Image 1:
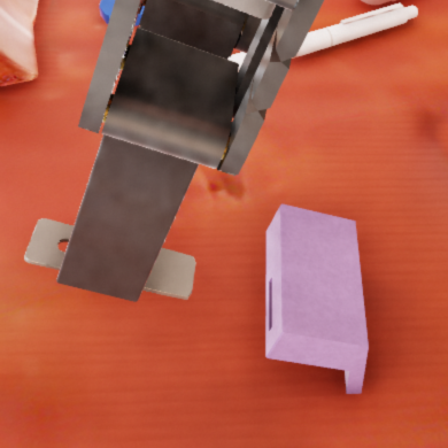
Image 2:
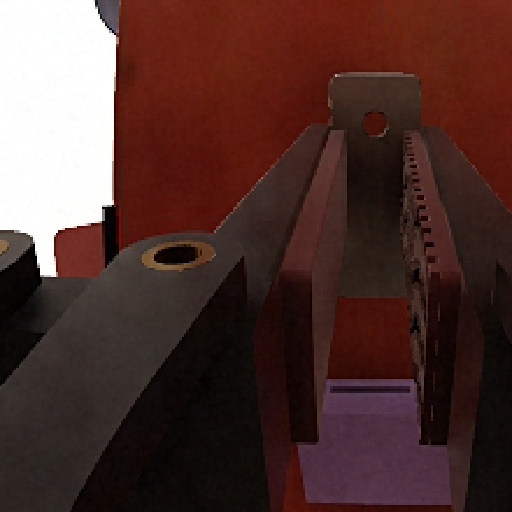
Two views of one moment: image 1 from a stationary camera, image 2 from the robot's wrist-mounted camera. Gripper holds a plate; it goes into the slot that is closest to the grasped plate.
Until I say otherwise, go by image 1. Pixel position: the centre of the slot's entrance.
(270, 303)

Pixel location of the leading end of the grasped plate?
(193, 278)

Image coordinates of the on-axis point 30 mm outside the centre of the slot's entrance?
(177, 286)

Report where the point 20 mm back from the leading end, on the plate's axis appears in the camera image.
(128, 262)

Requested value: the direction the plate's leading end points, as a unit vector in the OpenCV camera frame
[0.91, 0.28, 0.32]

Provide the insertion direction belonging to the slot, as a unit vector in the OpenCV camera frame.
[0.91, 0.23, 0.35]

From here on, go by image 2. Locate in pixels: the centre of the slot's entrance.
(370, 389)

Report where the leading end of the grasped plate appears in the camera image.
(374, 297)

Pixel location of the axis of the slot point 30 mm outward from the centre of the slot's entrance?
(362, 275)

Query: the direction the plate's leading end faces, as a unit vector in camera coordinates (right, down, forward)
[-0.01, 0.93, 0.37]

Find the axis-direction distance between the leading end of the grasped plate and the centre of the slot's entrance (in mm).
25.7

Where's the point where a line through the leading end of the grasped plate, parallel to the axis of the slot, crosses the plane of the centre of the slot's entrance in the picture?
(380, 395)

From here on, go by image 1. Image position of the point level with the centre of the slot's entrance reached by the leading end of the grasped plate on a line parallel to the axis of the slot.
(272, 293)

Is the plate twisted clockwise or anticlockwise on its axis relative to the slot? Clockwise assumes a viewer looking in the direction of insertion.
anticlockwise

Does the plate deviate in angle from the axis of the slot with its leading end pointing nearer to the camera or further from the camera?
nearer

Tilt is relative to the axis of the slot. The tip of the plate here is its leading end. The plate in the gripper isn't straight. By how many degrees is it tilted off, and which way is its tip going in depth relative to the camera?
2°, tip toward the camera

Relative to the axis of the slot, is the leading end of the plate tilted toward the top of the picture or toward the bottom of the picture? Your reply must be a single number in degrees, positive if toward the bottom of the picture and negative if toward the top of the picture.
3
